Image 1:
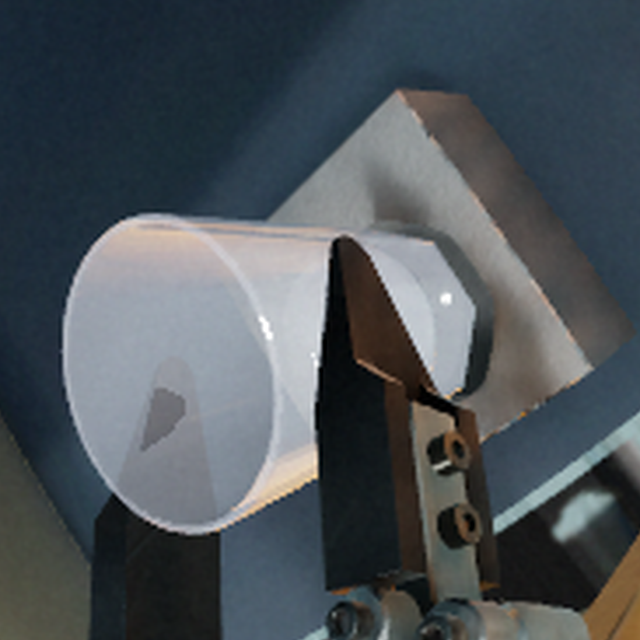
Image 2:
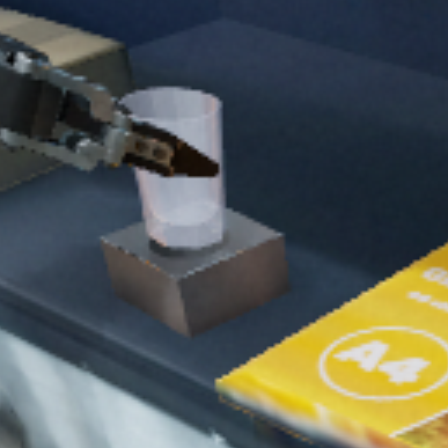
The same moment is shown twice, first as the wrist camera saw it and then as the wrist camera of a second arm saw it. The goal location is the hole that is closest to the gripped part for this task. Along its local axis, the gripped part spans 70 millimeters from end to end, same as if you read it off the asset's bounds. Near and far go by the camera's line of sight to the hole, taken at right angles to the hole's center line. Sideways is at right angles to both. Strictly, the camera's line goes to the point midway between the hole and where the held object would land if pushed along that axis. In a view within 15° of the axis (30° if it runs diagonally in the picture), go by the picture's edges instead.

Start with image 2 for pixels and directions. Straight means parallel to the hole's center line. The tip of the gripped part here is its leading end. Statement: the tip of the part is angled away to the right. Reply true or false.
false
